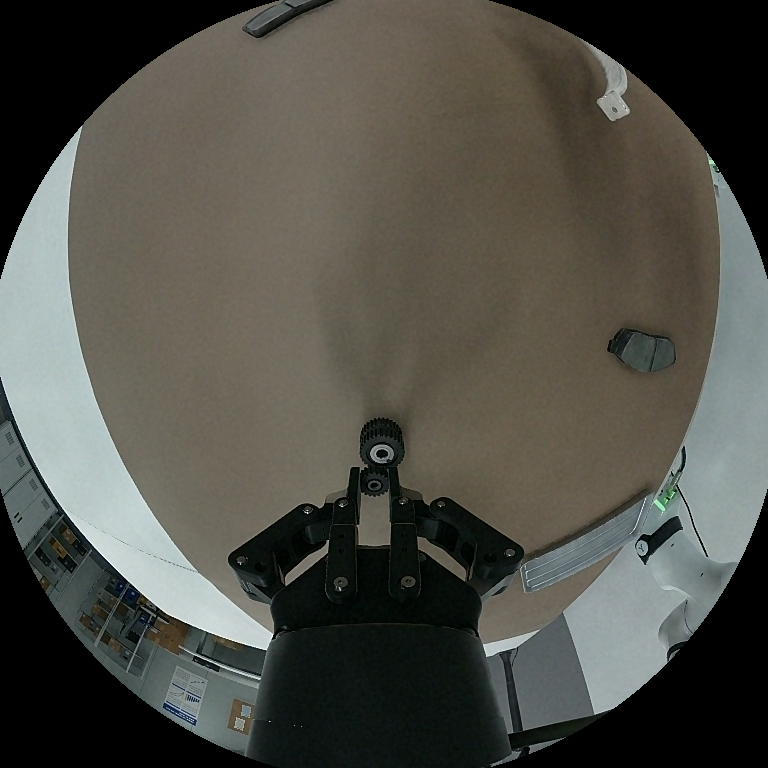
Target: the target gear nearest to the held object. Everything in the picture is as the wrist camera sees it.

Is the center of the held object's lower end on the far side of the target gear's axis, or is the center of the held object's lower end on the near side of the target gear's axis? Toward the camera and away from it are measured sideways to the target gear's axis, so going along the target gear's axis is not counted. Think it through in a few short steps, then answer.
Leading end at [374, 477], target gear at [382, 454]
Gap along the axis ≈ 10.1 mm
Pushed straight on, it lands at [374, 468]
Its miss has a component of 14.4 px to the far side
Scale that way ≈ 1.06 px/mm
Offset = 14.4 / 1.06 = 13.6 mm
Answer: Far side
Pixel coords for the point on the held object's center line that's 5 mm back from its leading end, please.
[374, 481]
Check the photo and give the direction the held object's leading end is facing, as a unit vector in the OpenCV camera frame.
[-0.07, -0.31, 0.95]
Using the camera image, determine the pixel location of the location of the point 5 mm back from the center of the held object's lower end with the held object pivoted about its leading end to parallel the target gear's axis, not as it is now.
[373, 481]
